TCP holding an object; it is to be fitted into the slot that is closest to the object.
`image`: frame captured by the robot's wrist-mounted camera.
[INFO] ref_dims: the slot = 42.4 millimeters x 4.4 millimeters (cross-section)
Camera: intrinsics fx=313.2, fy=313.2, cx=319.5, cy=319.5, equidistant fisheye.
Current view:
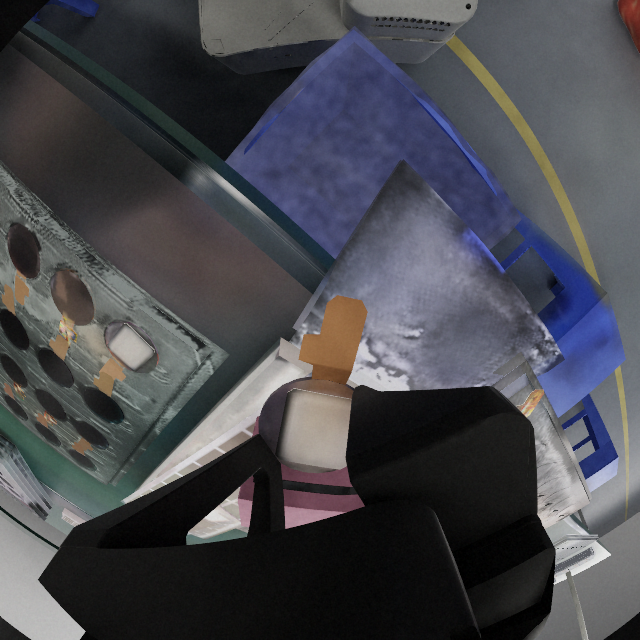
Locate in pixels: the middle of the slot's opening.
(306, 487)
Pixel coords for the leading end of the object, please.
(307, 470)
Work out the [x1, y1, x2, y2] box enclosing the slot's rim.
[261, 477, 350, 494]
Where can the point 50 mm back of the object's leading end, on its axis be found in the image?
(331, 357)
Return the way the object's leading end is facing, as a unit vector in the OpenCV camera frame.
[-0.17, 0.94, 0.28]
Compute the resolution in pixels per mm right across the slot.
2.1
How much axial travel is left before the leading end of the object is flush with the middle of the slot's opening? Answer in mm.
26.8 mm
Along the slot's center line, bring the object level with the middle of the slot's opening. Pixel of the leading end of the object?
(299, 498)
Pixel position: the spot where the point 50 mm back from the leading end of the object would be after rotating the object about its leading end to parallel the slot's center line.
(329, 380)
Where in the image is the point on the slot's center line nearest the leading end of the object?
(314, 457)
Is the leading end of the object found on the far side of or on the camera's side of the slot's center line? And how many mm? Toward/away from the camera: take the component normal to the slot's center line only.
Camera's side, 6.8 mm
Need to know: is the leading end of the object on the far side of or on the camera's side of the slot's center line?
Camera's side
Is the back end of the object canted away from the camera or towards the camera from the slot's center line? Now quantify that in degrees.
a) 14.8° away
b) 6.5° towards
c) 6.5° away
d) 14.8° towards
a
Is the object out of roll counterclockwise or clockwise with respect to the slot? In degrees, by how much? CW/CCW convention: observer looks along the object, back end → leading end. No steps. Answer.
Clockwise, 0.4°
